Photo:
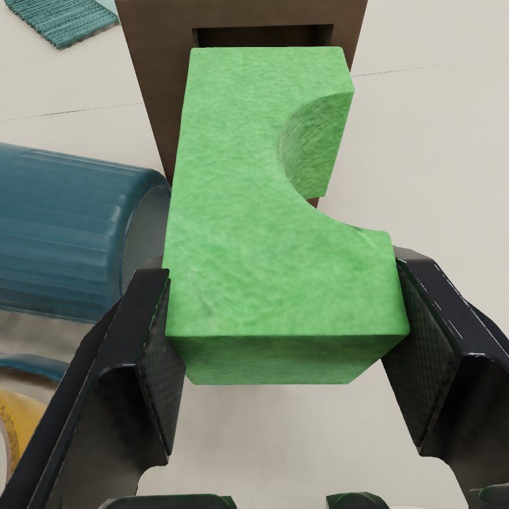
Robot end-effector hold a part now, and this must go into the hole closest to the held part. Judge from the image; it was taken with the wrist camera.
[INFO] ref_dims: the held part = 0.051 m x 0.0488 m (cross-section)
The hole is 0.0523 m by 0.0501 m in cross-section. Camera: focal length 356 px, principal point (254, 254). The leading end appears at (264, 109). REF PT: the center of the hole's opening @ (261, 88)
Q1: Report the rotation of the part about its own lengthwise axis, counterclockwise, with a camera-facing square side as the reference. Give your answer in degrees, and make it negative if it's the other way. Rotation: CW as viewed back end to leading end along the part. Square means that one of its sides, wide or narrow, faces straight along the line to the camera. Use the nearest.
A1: -4

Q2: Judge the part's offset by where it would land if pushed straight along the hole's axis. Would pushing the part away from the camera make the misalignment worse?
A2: No

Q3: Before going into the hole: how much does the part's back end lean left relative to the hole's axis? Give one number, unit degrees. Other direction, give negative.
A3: 3

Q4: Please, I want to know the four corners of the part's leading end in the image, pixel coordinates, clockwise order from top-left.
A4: (191, 46), (342, 45), (319, 156), (207, 157)

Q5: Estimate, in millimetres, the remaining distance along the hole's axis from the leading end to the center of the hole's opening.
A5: 18.3 mm

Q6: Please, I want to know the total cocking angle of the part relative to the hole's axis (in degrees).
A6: 3

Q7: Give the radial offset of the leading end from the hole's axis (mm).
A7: 3.4
